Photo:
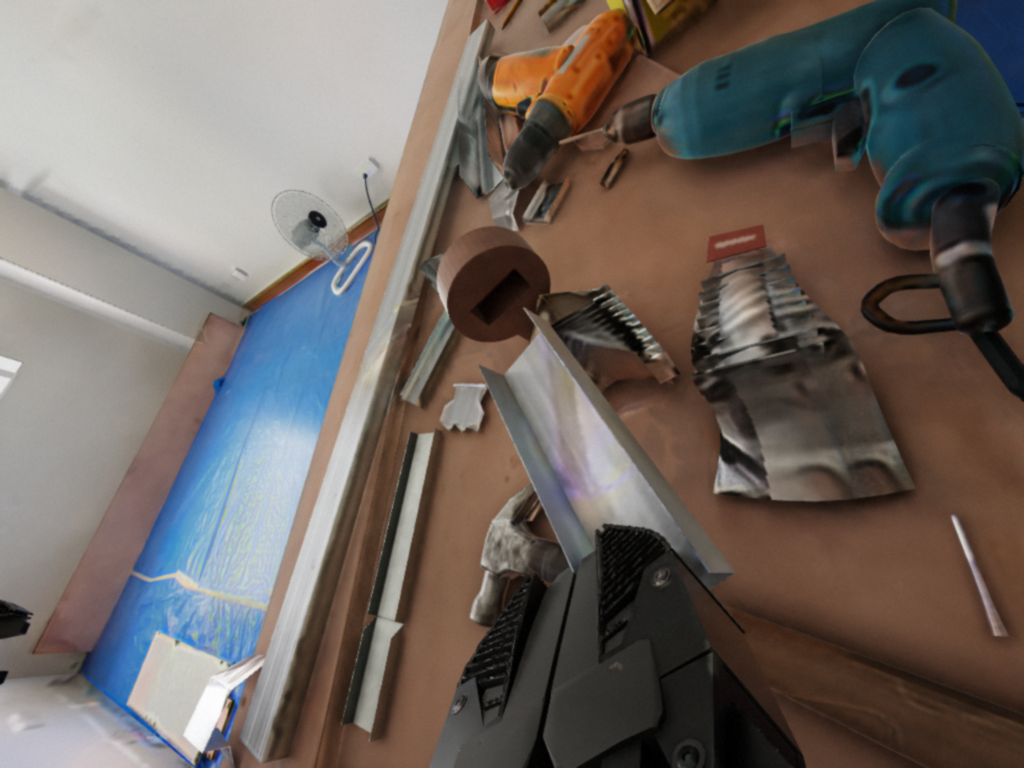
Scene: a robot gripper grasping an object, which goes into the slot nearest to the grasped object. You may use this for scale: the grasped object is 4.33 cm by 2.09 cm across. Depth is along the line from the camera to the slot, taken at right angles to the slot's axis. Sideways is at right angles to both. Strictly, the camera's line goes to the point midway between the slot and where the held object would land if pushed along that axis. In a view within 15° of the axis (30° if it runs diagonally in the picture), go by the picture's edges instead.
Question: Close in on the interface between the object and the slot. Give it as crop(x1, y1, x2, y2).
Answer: crop(180, 120, 660, 600)
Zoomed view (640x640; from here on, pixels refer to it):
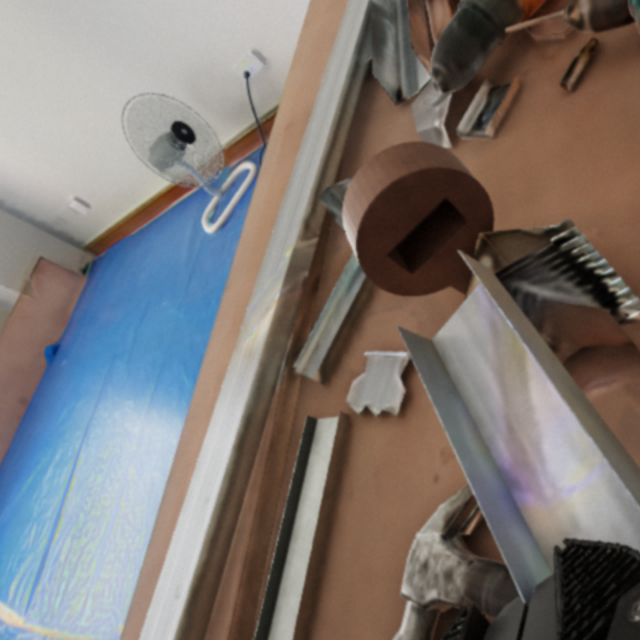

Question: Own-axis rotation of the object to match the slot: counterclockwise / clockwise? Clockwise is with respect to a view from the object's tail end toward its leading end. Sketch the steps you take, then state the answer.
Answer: Across its leading end, its midline runs from [414, 334] to [475, 260]
Matched to the slot, that would run from [408, 331] to [481, 264]
So it's rolled about 10° counterclockwise
Answer: clockwise

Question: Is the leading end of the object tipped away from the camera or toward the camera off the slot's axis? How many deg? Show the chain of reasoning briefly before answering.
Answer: If it were straight, the object would be seen about 44° from end-on
It's seen about 42° from end-on
Its tail end leans 44 - 42 = 2° toward the camera, so its leading end points away from the camera
Answer: 2 degrees away

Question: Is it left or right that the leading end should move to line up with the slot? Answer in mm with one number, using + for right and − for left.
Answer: +8.6

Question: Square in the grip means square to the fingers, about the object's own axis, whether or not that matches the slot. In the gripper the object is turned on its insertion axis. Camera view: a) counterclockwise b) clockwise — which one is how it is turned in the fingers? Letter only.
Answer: a

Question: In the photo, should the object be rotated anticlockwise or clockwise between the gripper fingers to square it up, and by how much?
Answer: It should be rotated 12° clockwise between the fingers.

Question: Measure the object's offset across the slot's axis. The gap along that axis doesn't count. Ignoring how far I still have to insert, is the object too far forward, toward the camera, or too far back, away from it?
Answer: It's too far forward.

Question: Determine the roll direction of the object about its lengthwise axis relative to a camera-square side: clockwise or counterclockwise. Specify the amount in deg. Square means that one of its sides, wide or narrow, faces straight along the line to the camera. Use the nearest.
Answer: 25 degrees counterclockwise

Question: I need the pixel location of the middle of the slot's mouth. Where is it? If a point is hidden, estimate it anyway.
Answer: [427, 238]

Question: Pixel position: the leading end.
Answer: [444, 298]

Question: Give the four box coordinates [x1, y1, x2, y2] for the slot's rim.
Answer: [386, 197, 468, 275]

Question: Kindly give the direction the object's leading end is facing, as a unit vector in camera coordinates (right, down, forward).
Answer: [-0.34, -0.64, 0.69]

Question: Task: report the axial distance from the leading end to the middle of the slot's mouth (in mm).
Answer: 68.5

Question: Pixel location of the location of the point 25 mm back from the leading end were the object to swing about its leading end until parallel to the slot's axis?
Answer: [466, 335]

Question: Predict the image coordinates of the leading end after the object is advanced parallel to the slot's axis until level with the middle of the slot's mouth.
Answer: [397, 219]
